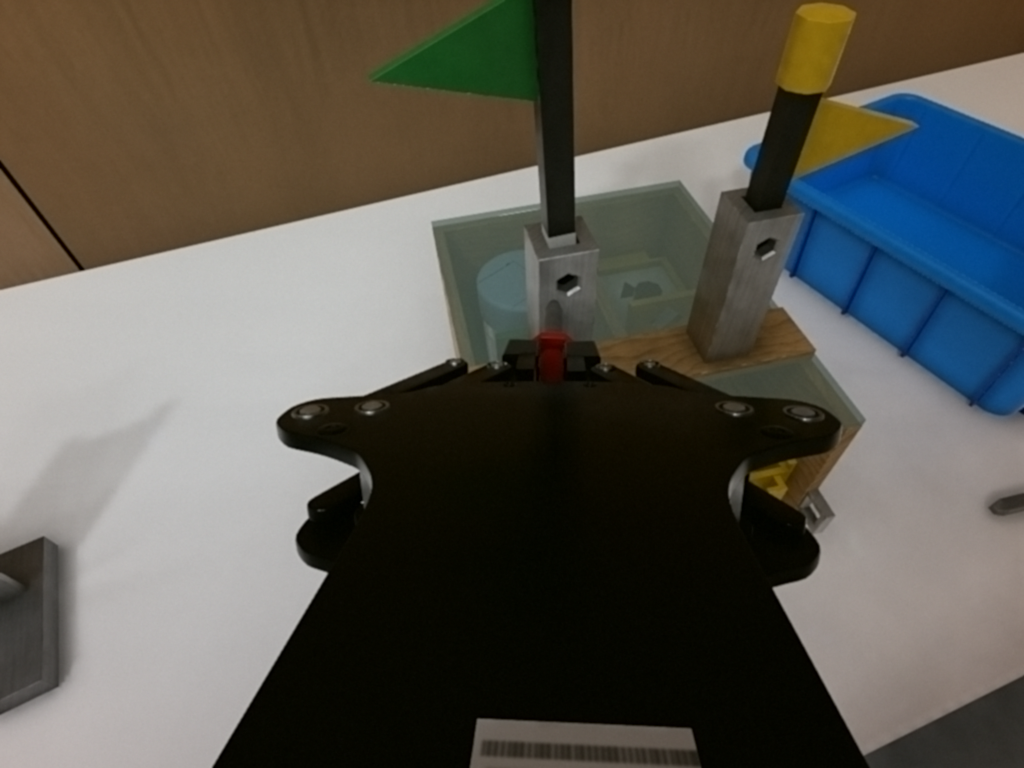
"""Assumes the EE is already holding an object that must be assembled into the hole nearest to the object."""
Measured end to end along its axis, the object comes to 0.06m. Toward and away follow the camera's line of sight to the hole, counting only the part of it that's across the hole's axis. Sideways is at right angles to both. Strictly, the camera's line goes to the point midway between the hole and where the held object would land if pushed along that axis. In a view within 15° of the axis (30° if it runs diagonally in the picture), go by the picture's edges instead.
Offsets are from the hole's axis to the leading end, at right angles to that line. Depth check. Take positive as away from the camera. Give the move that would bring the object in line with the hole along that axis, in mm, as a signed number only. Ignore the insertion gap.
-1.6

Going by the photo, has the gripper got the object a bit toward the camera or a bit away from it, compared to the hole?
A bit away from the camera, 1.6 mm.

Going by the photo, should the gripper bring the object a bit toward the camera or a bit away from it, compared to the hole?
A bit toward the camera, 1.6 mm.

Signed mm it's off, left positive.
6.6 mm

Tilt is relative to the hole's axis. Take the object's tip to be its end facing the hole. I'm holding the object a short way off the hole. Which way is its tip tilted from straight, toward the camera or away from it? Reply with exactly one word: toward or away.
away

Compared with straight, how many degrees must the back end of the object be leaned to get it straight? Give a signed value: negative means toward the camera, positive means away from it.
+14°

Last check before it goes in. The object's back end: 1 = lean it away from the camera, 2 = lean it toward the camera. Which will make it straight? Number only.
1

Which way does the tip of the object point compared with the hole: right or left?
Right

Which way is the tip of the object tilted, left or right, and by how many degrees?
Right, 12 degrees
